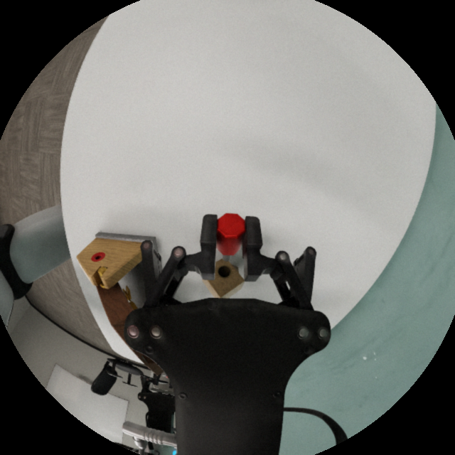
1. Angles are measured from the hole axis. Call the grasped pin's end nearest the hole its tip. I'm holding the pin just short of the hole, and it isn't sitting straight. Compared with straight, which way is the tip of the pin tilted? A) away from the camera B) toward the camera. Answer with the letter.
A
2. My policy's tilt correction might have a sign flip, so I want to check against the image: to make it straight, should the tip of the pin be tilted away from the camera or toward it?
The tip should be tilted toward the camera.
